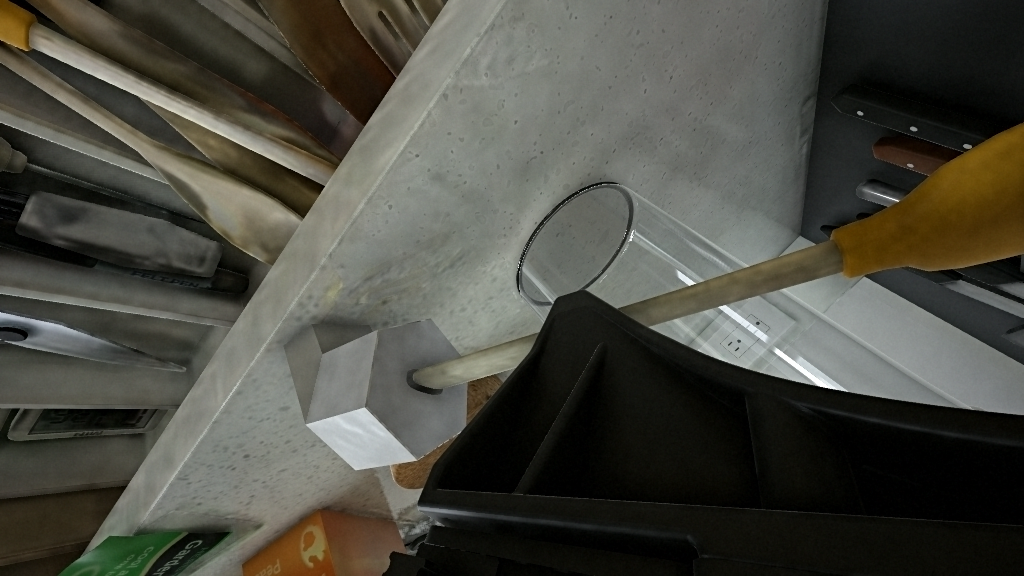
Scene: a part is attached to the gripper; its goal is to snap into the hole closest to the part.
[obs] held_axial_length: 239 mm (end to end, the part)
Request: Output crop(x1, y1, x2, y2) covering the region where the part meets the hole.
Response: crop(400, 300, 560, 460)
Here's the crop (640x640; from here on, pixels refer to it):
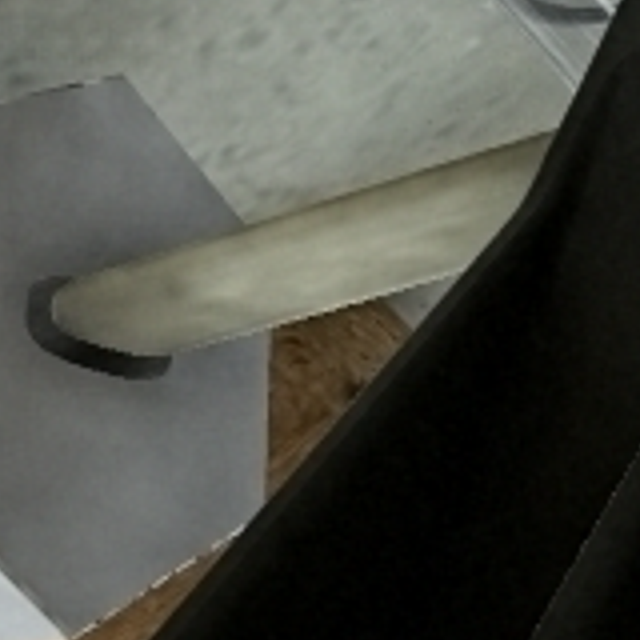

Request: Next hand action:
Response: It's lined up and straight, so guide it straight in.

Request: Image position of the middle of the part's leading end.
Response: (102, 325)

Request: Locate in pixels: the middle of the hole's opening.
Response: (102, 329)

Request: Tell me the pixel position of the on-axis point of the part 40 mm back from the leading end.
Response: (378, 241)

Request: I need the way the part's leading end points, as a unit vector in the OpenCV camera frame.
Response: [-0.79, 0.33, 0.52]

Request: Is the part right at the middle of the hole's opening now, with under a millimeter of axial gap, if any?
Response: Yes

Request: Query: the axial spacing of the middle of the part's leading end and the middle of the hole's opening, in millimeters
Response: 0.3 mm

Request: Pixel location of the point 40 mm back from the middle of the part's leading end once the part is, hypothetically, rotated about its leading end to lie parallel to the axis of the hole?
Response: (383, 239)

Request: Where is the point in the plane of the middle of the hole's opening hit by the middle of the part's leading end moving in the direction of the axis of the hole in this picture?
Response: (100, 326)
